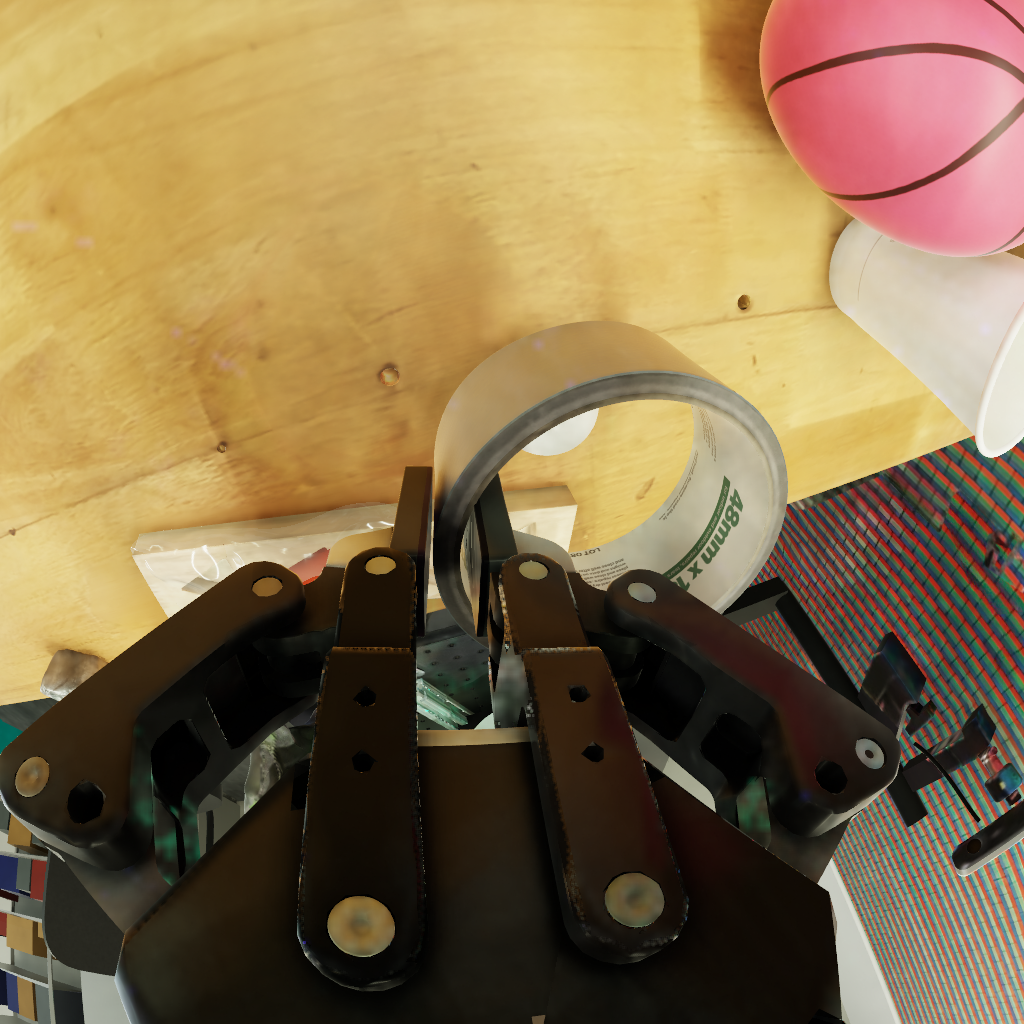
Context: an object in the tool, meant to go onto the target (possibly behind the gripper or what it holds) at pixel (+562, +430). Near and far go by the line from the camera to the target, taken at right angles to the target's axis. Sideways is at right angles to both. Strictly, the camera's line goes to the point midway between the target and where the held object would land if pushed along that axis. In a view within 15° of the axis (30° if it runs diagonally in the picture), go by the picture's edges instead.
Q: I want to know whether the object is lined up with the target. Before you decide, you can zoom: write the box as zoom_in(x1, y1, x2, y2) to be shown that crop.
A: zoom_in(400, 190, 800, 590)
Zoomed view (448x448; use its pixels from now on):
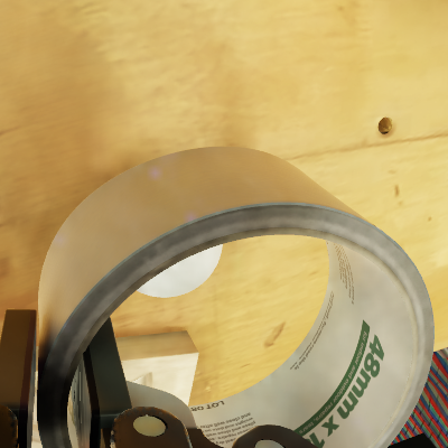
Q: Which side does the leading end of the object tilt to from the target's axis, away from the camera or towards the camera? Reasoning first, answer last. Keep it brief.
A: If it were straight, the object would be seen about 42° from end-on
It's seen about 32° from end-on
Its rear end leans 42 - 32 = 10° towards the camera, so its leading end points away from the camera
So: away
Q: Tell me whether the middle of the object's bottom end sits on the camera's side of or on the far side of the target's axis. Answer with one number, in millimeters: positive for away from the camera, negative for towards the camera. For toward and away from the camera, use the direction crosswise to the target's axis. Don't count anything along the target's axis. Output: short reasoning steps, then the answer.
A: Leading end at (202, 301), target at (182, 269)
Gap along the axis ≈ 20.5 mm
Pushed straight on, it lands at (179, 262)
Its miss has a component of 7.1 px towards the camera
Scale that way ≈ 2.52 px/mm
Offset = 7.1 / 2.52 = 2.8 mm
So: -2.8
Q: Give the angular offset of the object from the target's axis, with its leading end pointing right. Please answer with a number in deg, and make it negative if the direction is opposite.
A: 1
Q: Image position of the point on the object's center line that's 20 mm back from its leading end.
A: (221, 338)
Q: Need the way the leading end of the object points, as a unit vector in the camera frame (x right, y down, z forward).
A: [-0.14, -0.56, 0.82]
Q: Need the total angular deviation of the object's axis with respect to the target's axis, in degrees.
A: 10
